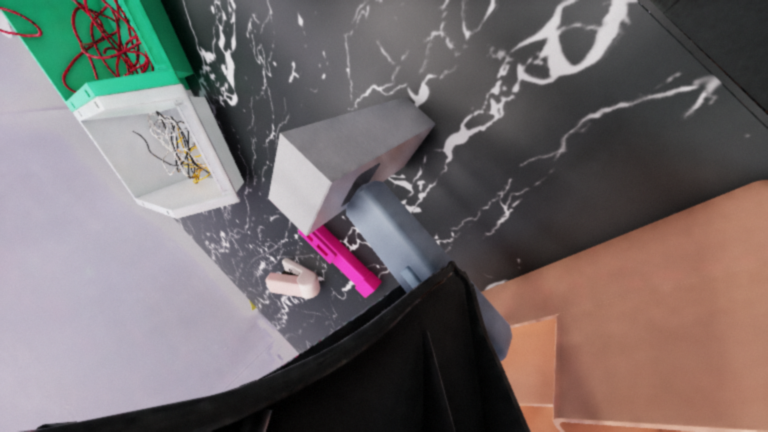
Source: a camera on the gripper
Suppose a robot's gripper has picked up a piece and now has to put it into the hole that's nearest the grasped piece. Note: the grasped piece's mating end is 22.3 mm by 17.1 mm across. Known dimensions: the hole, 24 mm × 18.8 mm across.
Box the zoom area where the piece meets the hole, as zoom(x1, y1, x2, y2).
zoom(300, 130, 500, 330)
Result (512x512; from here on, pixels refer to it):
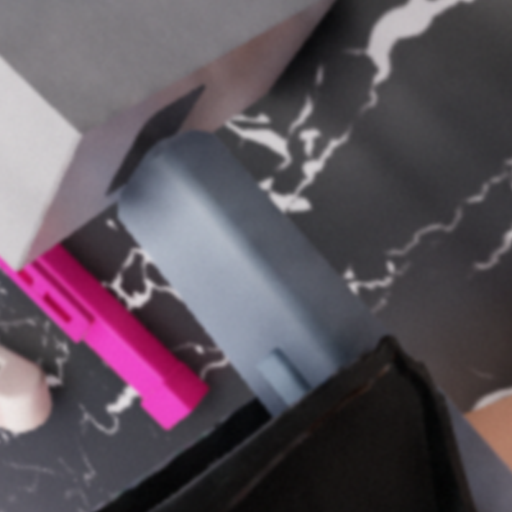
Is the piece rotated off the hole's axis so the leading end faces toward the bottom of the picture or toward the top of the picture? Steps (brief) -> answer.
Leading end at [156, 163]
50 mm back along its center line: [322, 363]
If it were straight, that would be at [340, 339]
The difference has a component of 28.3 px toward the bottom of the picture
At about 5.27 px/mm, that's 28.3 / 5.27 = 5.4 mm
Its tail end leans asin(5.4 / 50) = 6° that way, so its leading end points toward the top of the picture
Answer: Up
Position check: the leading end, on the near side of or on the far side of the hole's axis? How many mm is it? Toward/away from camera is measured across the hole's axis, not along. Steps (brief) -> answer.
Leading end at [156, 163], hole at [154, 141]
Gap along the axis ≈ 1.1 mm
Pushed straight in, it lands at [152, 160]
Its miss has a component of 11.5 px to the far side
Scale that way ≈ 1.15 px/mm
Offset = 11.5 / 1.15 = 10.0 mm
Answer: 10.0 mm to the far side
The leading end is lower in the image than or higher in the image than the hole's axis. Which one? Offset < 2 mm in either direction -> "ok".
Lower
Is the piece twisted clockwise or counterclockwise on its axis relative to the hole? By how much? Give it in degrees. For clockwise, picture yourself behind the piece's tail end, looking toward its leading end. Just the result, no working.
4 degrees clockwise
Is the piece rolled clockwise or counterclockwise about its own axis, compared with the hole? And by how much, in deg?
4 degrees clockwise
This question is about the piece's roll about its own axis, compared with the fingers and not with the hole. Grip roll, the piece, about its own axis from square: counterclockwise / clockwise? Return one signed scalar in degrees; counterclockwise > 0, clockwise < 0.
-2
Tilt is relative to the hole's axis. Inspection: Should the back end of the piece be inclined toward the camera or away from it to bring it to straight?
The back end should be inclined 7° away from the camera.
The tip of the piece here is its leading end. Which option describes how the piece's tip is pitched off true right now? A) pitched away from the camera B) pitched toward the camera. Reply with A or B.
A
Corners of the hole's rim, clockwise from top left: [147, 117], [210, 79], [159, 160], [100, 202]
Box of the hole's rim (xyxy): [100, 79, 210, 202]
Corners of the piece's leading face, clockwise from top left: [151, 140], [204, 122], [160, 183], [109, 205]
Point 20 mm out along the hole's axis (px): [232, 216]
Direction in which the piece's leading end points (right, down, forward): [-0.63, -0.75, 0.18]
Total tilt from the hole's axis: 9 degrees
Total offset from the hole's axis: 10.4 mm
